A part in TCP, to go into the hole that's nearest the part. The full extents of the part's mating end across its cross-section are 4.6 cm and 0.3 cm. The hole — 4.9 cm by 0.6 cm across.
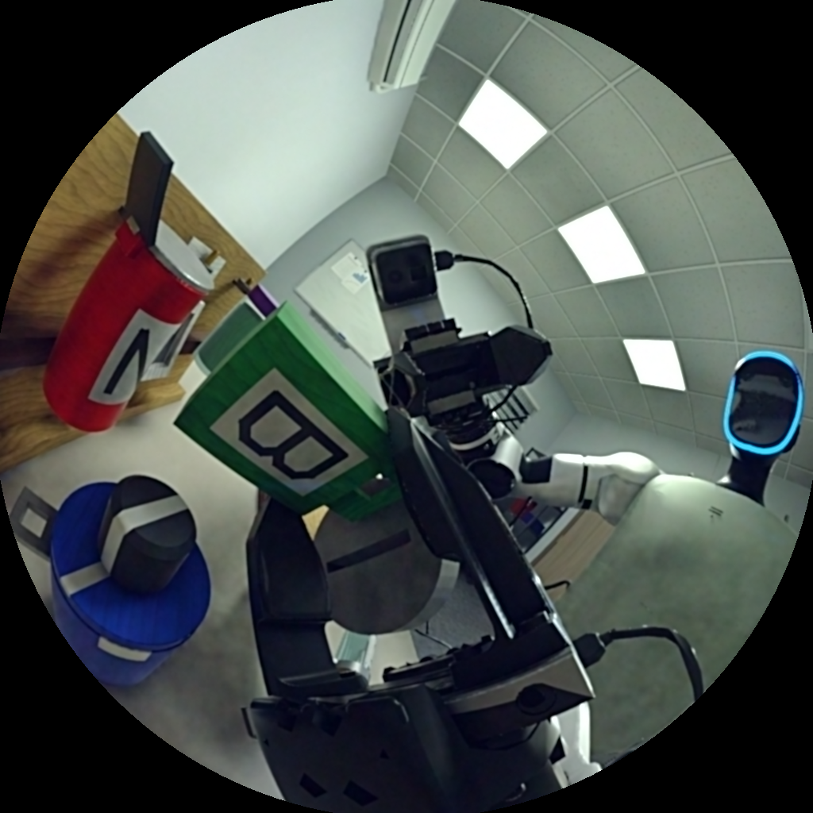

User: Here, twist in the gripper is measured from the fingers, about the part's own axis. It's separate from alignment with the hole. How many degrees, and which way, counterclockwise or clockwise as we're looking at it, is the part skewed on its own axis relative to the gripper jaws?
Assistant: 2.3 degrees clockwise

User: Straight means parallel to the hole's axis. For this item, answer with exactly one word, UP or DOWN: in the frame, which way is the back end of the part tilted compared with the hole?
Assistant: UP

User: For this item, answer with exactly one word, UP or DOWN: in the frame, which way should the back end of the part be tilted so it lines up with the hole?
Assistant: DOWN

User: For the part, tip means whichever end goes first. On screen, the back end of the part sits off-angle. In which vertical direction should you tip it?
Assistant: Down

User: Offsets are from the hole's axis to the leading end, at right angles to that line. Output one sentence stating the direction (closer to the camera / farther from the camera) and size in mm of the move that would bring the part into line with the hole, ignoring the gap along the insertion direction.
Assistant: Move it 9 mm farther from the camera.

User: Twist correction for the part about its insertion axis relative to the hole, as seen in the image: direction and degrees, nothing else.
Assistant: clockwise 2.2°

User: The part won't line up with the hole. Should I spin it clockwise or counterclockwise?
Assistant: Spin it 2.2° clockwise.

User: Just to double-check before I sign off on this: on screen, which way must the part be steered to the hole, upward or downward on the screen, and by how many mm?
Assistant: Downward, 28 mm

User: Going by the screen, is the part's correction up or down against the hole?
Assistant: The correction is down on the screen.

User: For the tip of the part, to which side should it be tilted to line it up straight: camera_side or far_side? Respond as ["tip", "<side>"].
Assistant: ["tip", "far_side"]

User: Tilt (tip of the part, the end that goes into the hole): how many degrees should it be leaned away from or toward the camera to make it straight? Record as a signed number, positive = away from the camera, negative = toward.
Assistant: 2.4°

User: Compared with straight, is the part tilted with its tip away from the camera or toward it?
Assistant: It's tilted with its tip toward the camera.
